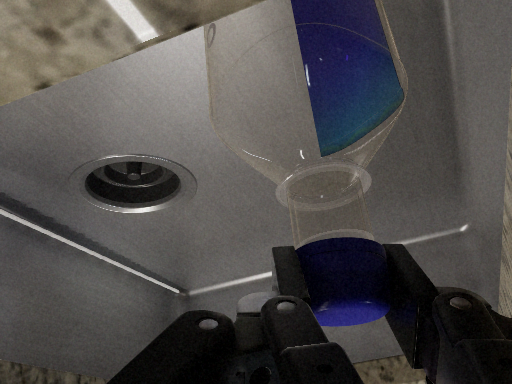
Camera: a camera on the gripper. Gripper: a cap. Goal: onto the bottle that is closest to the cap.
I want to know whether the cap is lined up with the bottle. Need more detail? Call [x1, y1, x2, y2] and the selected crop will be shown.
[230, 200, 400, 370]
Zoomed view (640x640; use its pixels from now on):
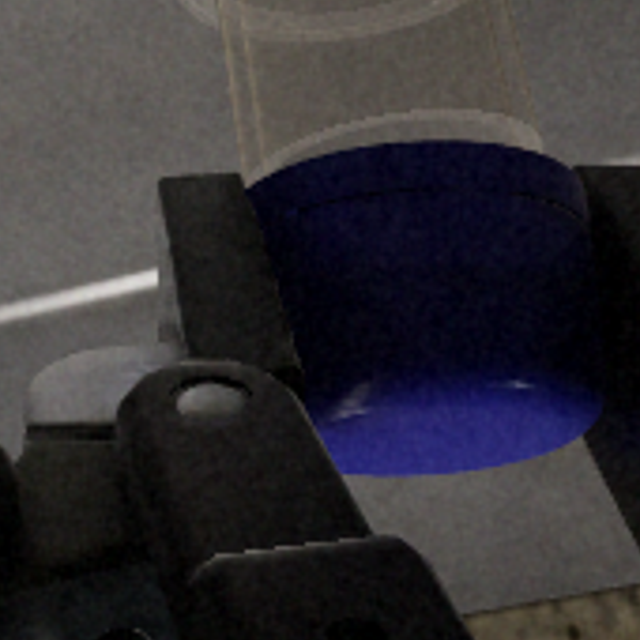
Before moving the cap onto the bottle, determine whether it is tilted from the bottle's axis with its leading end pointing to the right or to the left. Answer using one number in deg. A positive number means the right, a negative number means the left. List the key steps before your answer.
Leading end at (403, 207)
10 mm back along its center line: (415, 322)
If it were straight, that would be at (424, 320)
The difference has a component of 9.2 px to the left
At about 12.32 px/mm, that's 9.2 / 12.32 = 0.7 mm
Its rear end leans asin(0.7 / 10) = 4° that way, so its leading end points to the right
=> 4
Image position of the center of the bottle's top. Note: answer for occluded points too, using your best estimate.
(392, 173)
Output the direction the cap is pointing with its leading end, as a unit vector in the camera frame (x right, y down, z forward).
[-0.03, -0.89, 0.46]
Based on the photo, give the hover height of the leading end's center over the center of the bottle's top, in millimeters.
2.5 mm
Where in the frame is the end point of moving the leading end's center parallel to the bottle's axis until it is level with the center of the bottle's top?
(397, 180)
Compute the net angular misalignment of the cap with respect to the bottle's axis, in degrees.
4 degrees
